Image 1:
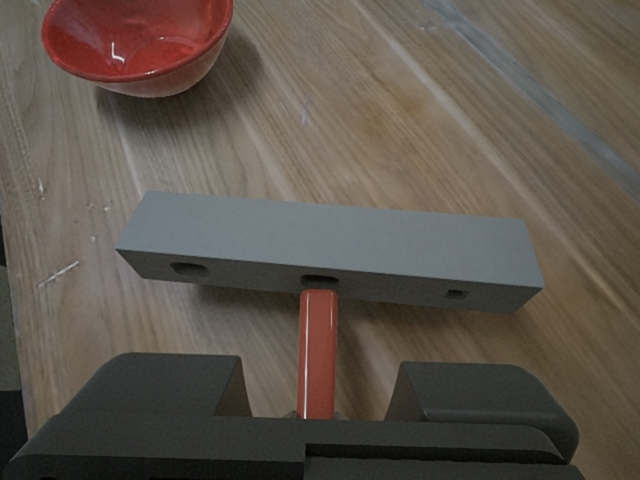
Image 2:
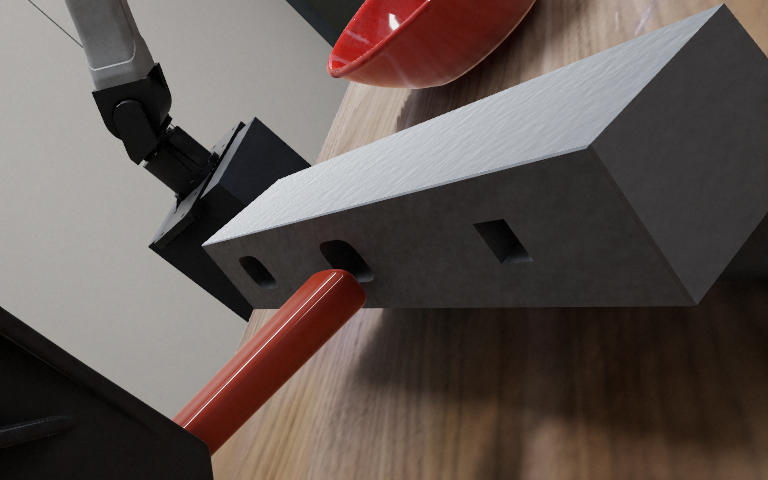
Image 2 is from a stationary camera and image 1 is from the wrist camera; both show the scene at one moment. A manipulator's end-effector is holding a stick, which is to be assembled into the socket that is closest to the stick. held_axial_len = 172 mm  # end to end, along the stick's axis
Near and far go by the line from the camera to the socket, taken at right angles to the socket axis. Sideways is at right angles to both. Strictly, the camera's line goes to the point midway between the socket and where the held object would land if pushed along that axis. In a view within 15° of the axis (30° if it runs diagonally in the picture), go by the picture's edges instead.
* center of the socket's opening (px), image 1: (319,282)
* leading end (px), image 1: (319,291)
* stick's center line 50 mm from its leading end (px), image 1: (316,391)
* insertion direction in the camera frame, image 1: [0.11, -0.81, 0.58]
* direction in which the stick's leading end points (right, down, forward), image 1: [0.03, -0.82, 0.58]
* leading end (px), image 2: (345,282)
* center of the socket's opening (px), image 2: (345,261)
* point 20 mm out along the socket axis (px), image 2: (294,310)
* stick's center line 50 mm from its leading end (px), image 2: (216,415)
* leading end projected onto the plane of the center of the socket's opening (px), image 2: (355,273)
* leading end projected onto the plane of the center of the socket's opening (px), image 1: (320,285)

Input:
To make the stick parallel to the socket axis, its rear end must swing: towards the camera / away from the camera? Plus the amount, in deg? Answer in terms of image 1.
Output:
0 degrees

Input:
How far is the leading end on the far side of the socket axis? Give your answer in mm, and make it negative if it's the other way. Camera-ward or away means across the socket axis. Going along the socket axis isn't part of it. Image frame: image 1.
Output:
4.1

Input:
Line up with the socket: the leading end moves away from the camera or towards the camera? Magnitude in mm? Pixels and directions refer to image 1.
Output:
towards, 4.1 mm

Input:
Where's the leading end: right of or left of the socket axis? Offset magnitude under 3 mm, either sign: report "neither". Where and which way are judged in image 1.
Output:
neither

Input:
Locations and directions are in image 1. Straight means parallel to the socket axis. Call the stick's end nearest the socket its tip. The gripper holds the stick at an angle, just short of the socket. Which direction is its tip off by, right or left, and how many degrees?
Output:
Left, 5 degrees

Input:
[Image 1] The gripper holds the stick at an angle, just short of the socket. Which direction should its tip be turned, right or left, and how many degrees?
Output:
Right, 5 degrees
